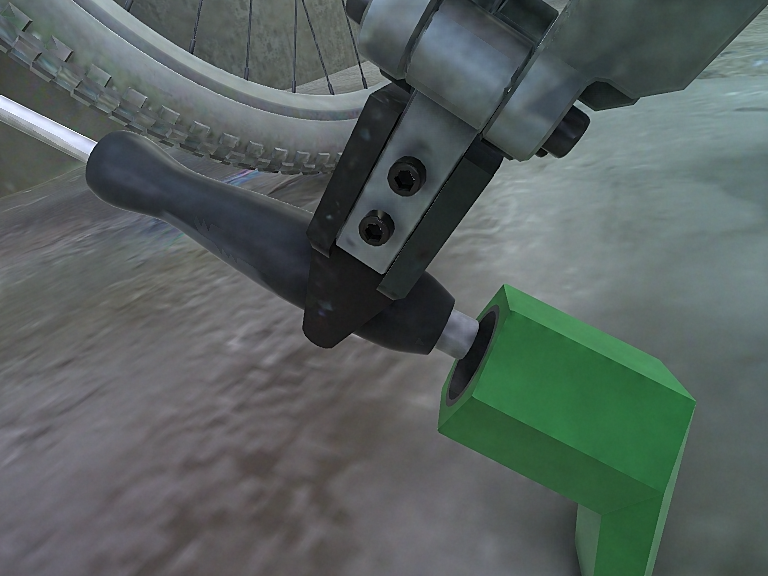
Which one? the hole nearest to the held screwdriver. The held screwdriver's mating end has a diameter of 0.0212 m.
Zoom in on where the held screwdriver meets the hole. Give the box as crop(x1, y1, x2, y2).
crop(170, 80, 600, 510)
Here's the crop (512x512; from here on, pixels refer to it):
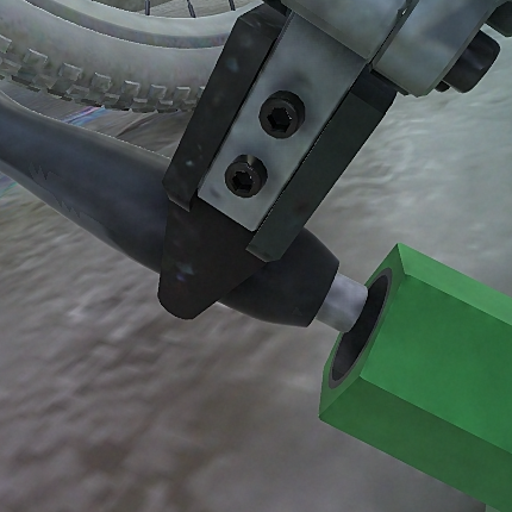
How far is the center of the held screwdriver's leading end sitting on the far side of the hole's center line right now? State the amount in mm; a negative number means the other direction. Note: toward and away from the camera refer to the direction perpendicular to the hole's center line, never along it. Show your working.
Leading end at [356, 310], hole at [358, 327]
Gap along the axis ≈ 1.2 mm
Pushed straight in, it lands at [362, 313]
Its miss has a component of 3.1 px further from the camera
Scale that way ≈ 1.04 px/mm
Offset = 3.1 / 1.04 = 3.0 mm
Answer: 3.0
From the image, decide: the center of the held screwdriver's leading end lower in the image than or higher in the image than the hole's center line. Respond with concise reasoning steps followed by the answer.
Leading end at [356, 310], hole at [358, 327]
Gap along the axis ≈ 1.2 mm
Pushed straight in, it lands at [362, 313]
Its miss has a component of 13.5 px toward the top of the picture
Scale that way ≈ 5.11 px/mm
Offset = 13.5 / 5.11 = 2.6 mm
Answer: Higher
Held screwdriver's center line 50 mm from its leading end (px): [132, 199]
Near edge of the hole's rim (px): [370, 333]
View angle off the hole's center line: 78°
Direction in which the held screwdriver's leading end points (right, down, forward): [0.90, 0.44, -0.03]
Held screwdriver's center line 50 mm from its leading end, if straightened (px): [132, 198]
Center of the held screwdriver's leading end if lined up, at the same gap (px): [353, 324]
